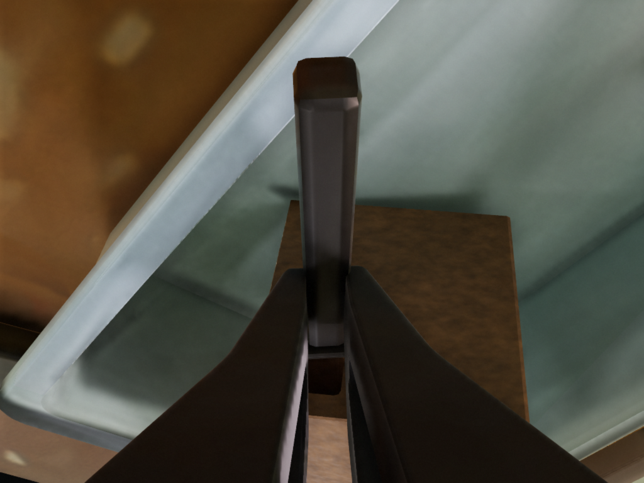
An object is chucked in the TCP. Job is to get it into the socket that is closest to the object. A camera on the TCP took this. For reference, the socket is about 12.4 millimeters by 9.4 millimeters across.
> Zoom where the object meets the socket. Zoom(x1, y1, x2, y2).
zoom(130, 70, 500, 440)
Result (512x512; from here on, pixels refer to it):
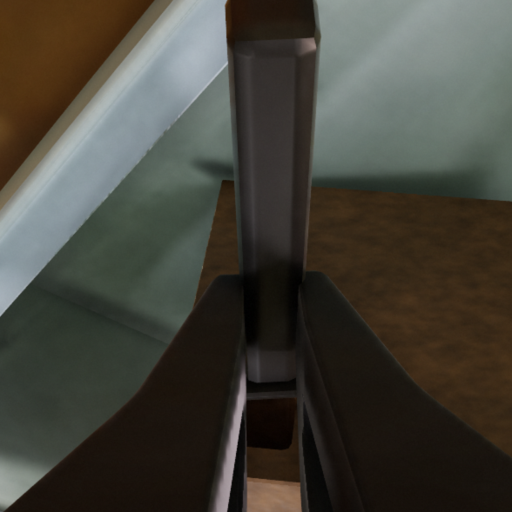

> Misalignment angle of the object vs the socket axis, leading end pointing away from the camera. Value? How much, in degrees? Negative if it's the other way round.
16

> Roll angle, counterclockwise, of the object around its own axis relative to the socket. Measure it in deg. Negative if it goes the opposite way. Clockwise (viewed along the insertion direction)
10

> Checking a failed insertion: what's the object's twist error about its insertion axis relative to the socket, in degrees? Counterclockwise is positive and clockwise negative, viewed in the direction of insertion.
10°

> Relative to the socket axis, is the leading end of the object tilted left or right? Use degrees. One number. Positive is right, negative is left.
0

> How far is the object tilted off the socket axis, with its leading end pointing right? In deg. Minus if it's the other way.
0

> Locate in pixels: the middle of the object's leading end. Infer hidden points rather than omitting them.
(259,373)

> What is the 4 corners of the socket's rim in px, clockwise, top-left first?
(206,383), (297,392), (290,451), (194,441)

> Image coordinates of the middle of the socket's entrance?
(247,416)

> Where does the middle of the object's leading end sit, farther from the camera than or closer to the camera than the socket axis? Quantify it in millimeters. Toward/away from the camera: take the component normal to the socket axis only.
Farther, 3 mm

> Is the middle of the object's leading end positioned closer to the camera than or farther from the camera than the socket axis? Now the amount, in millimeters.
Farther, 3 mm

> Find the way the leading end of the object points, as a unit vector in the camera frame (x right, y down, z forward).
[0.00, 0.50, 0.86]

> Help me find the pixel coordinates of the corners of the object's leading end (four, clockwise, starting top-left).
(217,347), (299,343), (304,399), (219,404)

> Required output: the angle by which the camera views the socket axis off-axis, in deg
36 deg

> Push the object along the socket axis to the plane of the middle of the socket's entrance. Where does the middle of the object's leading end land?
(260,394)

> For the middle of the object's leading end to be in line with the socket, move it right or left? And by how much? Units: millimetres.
Left, 2 mm

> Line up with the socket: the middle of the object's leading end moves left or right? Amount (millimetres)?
Left, 2 mm

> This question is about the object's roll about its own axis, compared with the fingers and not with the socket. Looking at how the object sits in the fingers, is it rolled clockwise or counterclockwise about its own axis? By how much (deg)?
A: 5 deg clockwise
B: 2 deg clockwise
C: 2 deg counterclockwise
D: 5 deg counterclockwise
C
